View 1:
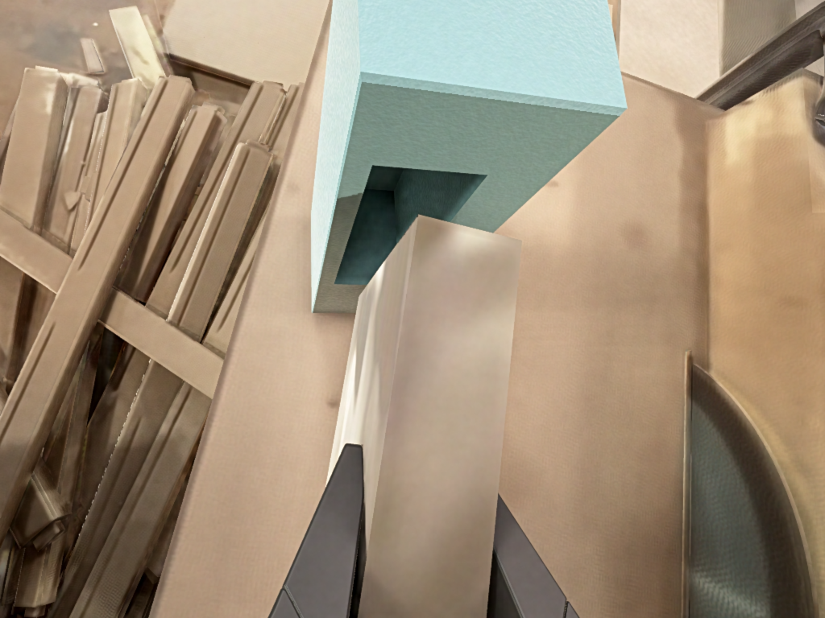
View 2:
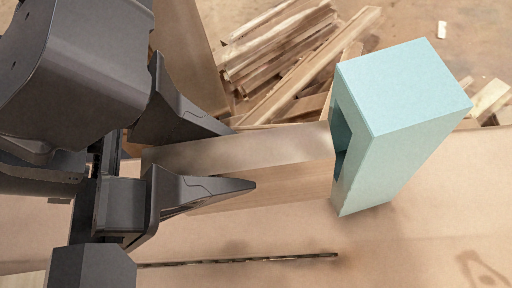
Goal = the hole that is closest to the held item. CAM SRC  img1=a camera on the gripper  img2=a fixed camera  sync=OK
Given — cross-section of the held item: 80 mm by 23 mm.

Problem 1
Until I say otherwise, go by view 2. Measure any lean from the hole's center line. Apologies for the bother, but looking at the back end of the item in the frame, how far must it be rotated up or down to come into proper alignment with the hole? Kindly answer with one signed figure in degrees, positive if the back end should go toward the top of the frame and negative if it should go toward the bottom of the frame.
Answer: -9°

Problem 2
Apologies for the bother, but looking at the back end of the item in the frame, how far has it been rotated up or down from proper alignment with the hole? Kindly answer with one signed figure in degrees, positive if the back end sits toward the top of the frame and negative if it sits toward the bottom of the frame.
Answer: +9°

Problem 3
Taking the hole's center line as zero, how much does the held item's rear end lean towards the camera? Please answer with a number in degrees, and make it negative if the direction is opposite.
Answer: -7

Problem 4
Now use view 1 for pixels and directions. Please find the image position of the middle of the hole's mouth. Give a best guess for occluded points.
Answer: (389, 244)

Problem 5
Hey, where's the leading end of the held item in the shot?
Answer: (418, 275)

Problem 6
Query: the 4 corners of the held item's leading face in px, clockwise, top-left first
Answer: (418, 214), (522, 240), (418, 308), (358, 296)

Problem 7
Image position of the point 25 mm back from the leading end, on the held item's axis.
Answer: (406, 361)

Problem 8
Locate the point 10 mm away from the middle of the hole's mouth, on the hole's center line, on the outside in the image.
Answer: (391, 278)

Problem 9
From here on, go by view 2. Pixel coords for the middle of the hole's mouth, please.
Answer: (336, 146)

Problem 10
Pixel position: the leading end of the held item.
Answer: (329, 164)

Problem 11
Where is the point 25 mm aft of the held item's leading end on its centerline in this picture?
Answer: (291, 169)

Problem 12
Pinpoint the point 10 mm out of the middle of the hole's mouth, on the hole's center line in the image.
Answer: (321, 151)

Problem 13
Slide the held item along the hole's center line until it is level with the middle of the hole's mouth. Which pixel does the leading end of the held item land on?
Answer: (340, 160)

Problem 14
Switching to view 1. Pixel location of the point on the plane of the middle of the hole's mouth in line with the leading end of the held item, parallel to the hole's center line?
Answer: (417, 249)
